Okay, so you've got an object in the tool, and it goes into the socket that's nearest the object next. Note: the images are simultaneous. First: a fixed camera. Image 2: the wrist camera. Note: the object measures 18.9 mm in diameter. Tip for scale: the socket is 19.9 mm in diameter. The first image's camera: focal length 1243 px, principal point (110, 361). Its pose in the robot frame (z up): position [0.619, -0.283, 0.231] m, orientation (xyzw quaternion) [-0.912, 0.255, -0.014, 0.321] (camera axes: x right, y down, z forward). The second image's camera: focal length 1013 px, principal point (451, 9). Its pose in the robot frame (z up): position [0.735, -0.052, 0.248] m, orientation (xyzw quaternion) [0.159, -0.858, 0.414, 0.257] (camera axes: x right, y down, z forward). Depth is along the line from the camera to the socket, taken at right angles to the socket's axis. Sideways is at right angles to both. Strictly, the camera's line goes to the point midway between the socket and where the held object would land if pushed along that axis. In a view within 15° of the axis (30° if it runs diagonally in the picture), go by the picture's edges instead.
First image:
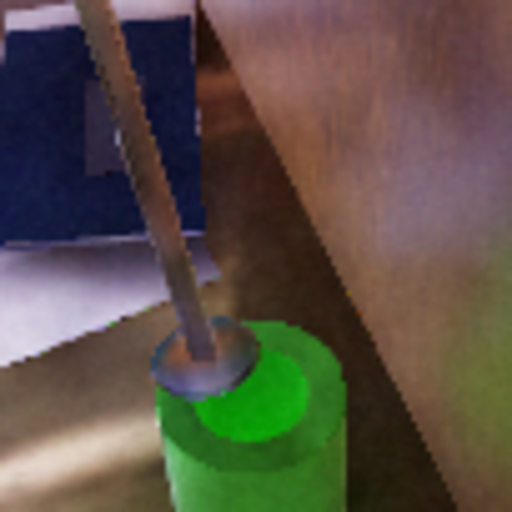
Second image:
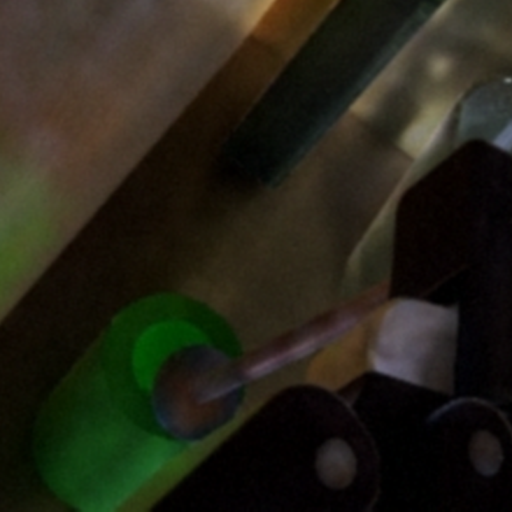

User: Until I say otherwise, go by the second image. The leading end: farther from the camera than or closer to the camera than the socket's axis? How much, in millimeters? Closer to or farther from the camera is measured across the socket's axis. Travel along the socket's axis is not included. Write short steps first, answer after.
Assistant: The second image: leading end at (195, 392), socket at (177, 364)
The first image: leading end at (206, 361), socket at (250, 393)
Let g be the gap along the axis, d the offset away from the second image's camera, and s the offset to the right in the second image
s ≈ 6.8 mm
In the second image it looks -1.5 mm out along the axis: 0.57 g + 0.82 d - 0.02 s = -1.5
In the first image it looks 6.1 mm out along the axis: 0.57 g - 0.82 d - 0.03 s = 6.1
Solving: g = 4.3 mm, d = -4.7 mm
So: Closer, 4.7 mm

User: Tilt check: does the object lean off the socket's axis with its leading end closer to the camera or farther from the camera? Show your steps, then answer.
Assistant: Leading end at (195, 392)
50 mm back along its center line: (311, 335)
If it were straight, that would be at (317, 273)
The difference has a component of 41.4 px closer to the camera
At about 4.42 px/mm, that's 41.4 / 4.42 = 9.4 mm
Its rear end leans asin(9.4 / 50) = 11° that way, so its leading end points farther from the camera
So: Farther
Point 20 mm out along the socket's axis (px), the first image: (244, 321)
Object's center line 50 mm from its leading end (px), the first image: (130, 120)
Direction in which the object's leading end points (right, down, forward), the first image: [0.27, 0.71, 0.65]
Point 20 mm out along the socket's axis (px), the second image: (220, 320)
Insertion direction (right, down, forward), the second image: [-0.57, 0.63, 0.52]
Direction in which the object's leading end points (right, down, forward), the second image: [-0.58, 0.46, 0.68]
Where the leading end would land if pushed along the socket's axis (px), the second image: (185, 401)
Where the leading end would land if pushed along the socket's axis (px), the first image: (208, 376)

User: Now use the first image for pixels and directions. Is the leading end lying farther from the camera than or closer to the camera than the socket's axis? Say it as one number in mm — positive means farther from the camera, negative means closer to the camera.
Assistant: 4.5

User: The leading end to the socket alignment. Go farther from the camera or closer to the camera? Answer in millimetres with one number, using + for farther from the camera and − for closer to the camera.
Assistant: -4.5

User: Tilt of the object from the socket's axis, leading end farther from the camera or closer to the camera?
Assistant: Closer
